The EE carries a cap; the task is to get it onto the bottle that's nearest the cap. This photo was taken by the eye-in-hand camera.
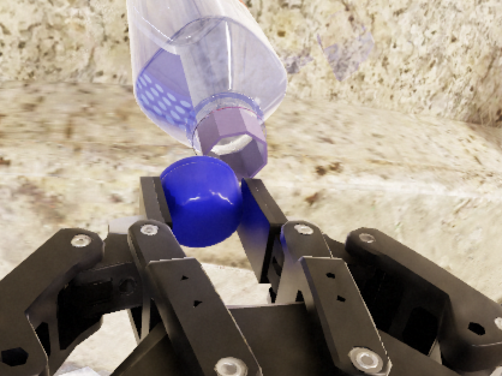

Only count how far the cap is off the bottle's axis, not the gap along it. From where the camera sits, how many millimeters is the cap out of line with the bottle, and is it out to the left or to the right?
17 mm, to the left
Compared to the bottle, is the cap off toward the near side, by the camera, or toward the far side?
Toward the far side, 4 mm.
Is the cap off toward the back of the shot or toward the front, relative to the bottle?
Toward the back
